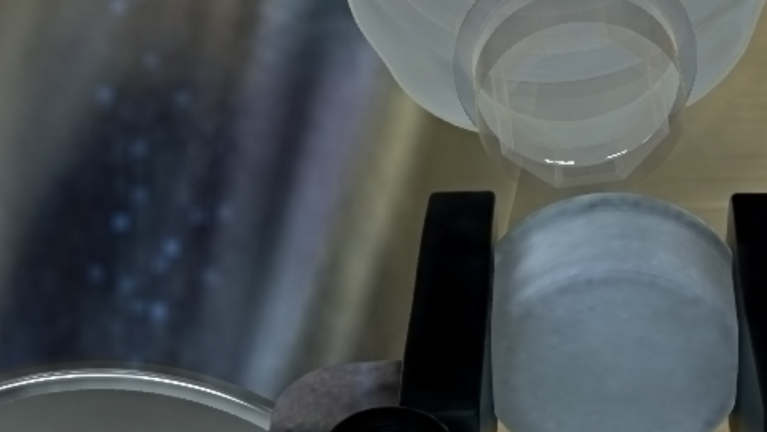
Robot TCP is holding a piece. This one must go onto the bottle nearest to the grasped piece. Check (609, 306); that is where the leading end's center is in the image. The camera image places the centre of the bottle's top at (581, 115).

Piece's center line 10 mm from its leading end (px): (612, 364)
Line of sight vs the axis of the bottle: 33°
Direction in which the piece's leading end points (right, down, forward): [0.04, -0.55, 0.84]
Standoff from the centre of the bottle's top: 3.09 cm
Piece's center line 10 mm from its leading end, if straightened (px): (617, 369)
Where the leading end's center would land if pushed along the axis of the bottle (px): (588, 145)
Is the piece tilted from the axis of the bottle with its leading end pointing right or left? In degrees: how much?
3° right
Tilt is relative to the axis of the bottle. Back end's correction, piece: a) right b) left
a
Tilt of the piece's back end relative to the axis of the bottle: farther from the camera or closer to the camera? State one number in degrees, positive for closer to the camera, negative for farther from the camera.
4
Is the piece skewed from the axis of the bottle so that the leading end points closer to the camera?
No
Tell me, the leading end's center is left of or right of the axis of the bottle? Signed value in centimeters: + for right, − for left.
0.03
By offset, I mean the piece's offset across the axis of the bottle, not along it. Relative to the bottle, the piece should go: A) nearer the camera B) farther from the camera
A
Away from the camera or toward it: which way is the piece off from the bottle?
away
